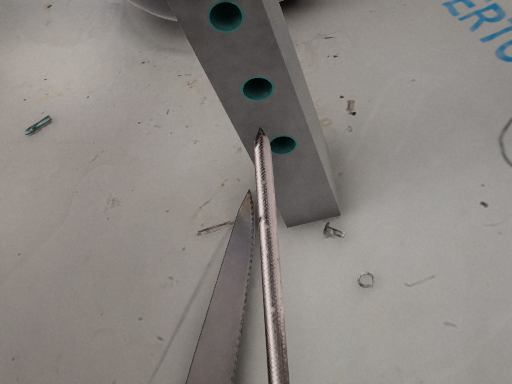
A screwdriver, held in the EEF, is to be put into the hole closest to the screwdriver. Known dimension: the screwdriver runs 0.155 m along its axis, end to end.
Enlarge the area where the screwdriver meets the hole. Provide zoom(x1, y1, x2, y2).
zoom(140, 40, 360, 260)
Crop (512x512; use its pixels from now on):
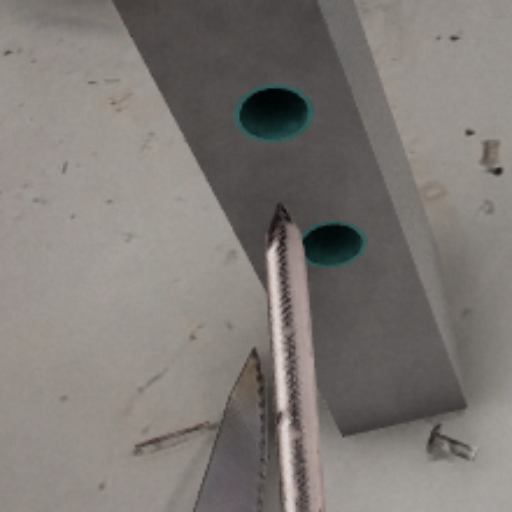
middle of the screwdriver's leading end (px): (280, 205)
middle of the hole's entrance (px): (273, 114)
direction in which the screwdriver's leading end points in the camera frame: [-0.05, -0.90, 0.43]
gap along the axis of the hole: 18.6 mm
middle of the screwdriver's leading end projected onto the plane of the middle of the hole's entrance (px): (272, 101)
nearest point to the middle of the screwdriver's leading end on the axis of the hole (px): (281, 218)
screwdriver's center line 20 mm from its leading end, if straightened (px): (290, 338)
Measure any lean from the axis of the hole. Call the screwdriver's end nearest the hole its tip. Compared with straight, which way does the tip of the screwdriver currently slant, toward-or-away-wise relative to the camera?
Toward the camera
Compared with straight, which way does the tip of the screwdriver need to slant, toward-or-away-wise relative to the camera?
Away from the camera
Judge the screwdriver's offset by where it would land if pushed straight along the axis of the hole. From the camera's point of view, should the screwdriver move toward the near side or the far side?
Toward the far side.
